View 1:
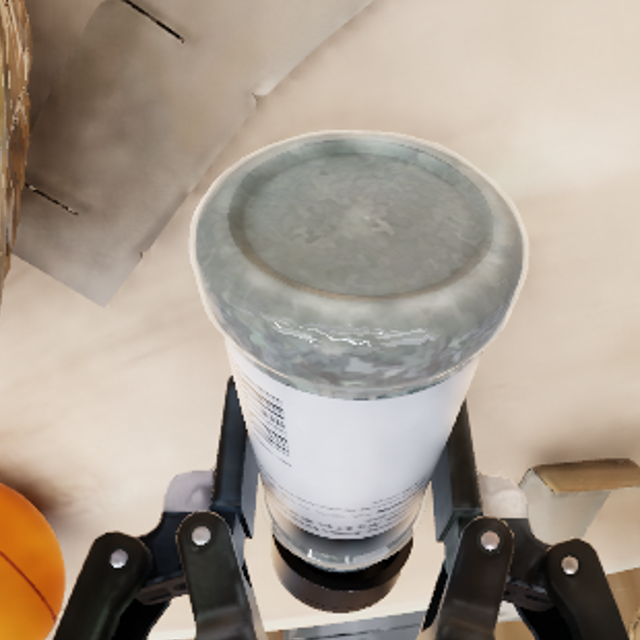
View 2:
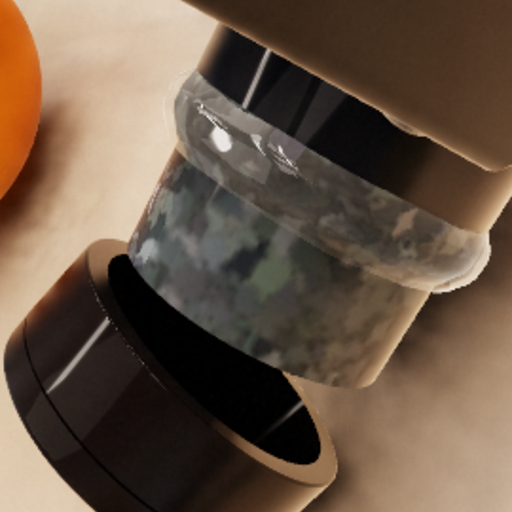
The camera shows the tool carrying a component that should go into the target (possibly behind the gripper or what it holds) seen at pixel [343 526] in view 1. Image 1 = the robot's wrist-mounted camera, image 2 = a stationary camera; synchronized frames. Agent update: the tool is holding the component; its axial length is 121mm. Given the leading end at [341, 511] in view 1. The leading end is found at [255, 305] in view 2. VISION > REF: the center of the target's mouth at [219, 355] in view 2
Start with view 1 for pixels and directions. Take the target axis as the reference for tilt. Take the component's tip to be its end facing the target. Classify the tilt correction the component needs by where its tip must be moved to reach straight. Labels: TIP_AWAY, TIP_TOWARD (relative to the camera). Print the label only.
TIP_TOWARD
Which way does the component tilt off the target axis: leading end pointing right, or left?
right
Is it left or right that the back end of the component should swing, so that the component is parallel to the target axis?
right
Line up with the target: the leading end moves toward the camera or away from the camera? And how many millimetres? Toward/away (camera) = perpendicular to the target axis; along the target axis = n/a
away, 0.5 mm
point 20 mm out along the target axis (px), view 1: [352, 492]
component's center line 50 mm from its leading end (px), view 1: [346, 441]
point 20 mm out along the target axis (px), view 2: [313, 259]
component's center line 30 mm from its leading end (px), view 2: [358, 121]
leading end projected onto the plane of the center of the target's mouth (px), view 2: [214, 346]
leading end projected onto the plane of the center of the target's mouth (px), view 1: [338, 526]
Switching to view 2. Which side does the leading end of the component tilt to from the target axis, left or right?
right
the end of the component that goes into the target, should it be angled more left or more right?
left
